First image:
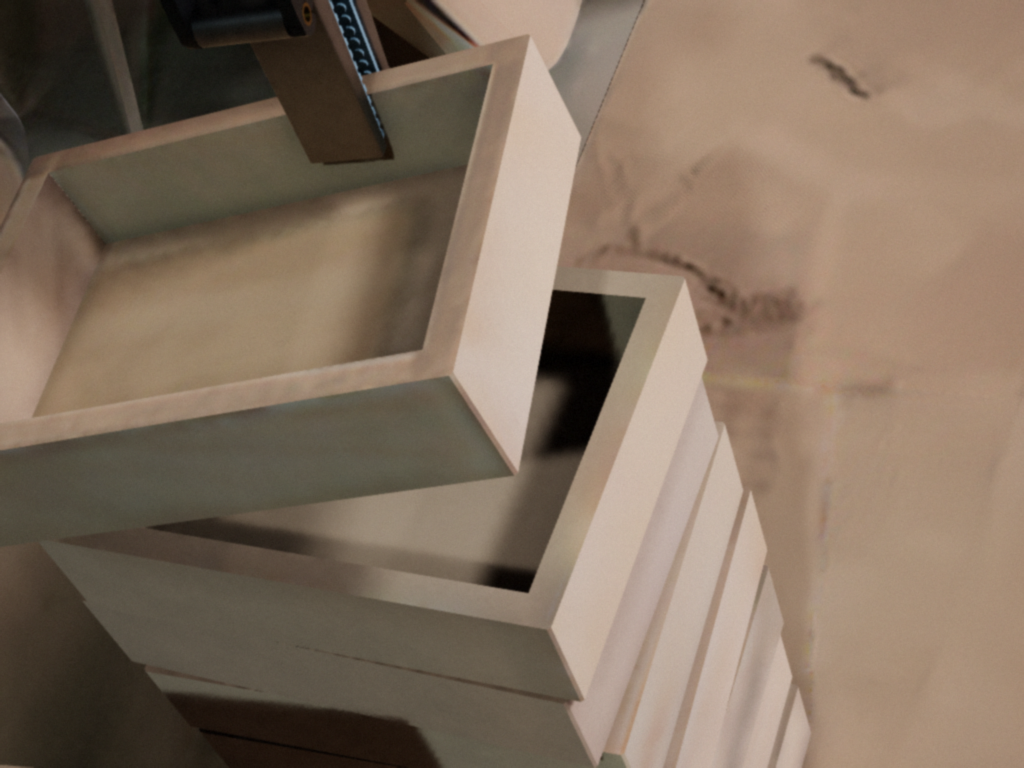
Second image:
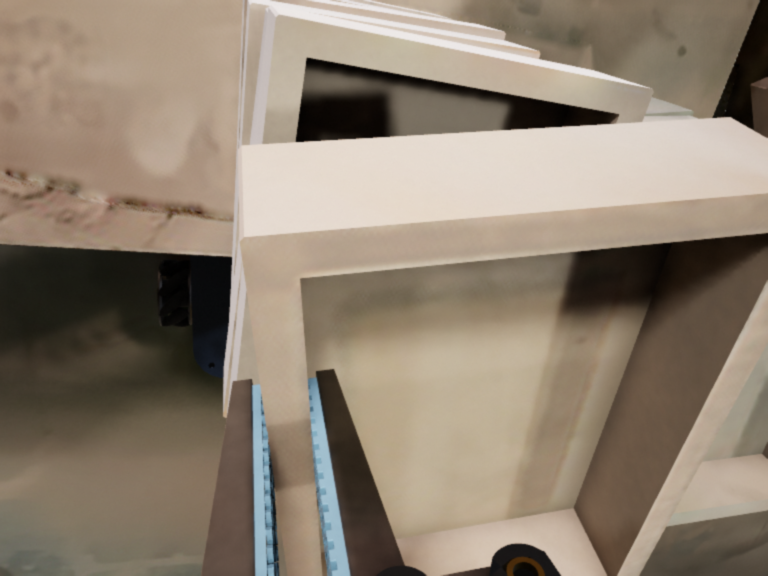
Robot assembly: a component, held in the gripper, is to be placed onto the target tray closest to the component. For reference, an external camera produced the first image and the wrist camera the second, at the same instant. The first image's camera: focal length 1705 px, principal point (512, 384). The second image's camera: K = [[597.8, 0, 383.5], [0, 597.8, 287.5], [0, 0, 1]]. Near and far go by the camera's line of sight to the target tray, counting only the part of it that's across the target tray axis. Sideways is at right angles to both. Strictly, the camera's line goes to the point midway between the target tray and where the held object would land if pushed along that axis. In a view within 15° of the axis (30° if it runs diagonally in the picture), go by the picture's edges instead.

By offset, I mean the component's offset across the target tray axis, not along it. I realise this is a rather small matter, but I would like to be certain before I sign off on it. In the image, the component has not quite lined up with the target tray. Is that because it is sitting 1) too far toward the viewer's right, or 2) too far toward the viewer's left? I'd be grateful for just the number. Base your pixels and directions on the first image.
2

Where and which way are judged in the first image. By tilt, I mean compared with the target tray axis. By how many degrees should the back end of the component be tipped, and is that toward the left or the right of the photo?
6°, toward the right.

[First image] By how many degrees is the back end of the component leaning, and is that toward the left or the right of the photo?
6°, toward the left.

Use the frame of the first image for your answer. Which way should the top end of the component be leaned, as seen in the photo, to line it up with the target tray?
Right

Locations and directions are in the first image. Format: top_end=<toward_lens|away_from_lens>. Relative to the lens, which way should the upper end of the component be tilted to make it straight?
top_end=toward_lens

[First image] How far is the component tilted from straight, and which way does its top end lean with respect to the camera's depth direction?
5 degrees, top end away from the camera

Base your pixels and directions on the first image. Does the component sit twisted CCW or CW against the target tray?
It sits twisted 12° CCW.

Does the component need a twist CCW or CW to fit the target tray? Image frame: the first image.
It needs a 12° twist CW.

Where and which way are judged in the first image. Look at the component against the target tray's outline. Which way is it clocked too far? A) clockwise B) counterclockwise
B
